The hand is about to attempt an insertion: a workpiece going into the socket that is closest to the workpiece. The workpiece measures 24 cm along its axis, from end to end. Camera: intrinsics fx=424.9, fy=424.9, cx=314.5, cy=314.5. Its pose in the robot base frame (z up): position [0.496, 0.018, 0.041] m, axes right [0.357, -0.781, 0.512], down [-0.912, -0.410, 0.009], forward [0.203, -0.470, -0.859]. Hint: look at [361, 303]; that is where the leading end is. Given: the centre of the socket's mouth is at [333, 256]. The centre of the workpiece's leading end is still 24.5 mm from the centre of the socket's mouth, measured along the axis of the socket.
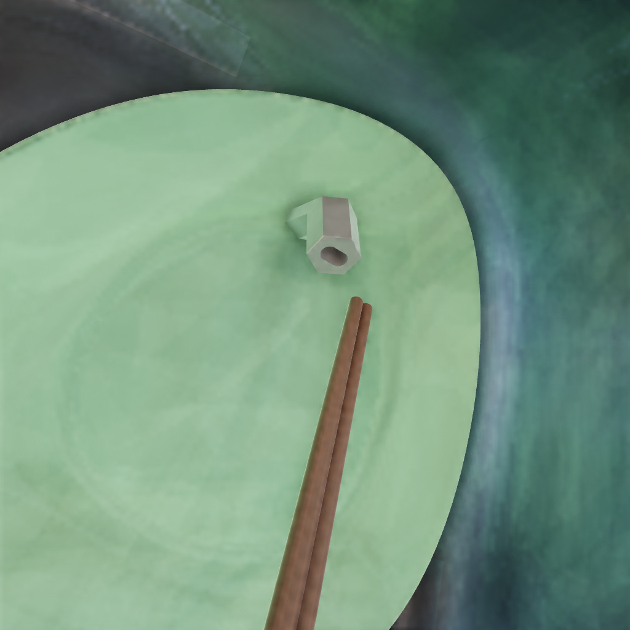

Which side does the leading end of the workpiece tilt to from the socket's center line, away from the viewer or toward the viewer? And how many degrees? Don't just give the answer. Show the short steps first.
If it were straight, the workpiece would be seen about 48° from end-on
It's seen about 50° from end-on
Its back end leans 50 - 48 = 2° away from the viewer, so its leading end points toward the viewer
So: toward, 2 degrees

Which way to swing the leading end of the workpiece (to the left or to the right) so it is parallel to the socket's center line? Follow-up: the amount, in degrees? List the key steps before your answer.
Leading end at [361, 303]
50 mm back along its center line: [325, 468]
If it were straight, that would be at [378, 469]
The difference has a component of 52.9 px to the left
At about 4.48 px/mm, that's 52.9 / 4.48 = 11.8 mm
Its back end leans asin(11.8 / 50) = 14° that way, so its leading end points to the right
So: left, 14 degrees

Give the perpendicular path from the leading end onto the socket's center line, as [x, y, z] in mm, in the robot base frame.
[-4.0, 3.8, -5.7]

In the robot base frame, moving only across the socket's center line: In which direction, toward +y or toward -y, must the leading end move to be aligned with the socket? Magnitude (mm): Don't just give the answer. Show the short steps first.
Move to the right ≈ -7.7 mm, along [0.40, -0.71, 0.58]
Move away from the viewer ≈ 2.3 mm, along [-0.41, -0.70, -0.58]
y: -7.7 × -0.71 + 2.3 × -0.7 = 3.9 mm
So: +y, 3.9 mm

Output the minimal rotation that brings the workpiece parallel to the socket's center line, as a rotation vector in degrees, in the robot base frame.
[5, 11, 7]

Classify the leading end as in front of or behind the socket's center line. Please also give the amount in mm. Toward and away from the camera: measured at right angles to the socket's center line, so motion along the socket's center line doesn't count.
in front, 2.3 mm

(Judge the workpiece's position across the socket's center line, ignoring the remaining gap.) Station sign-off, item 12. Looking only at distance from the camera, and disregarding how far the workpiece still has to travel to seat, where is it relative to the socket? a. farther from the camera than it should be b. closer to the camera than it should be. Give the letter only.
b
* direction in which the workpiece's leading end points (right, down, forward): [0.23, -0.76, 0.60]
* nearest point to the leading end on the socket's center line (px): [336, 310]
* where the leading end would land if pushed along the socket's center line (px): [356, 249]
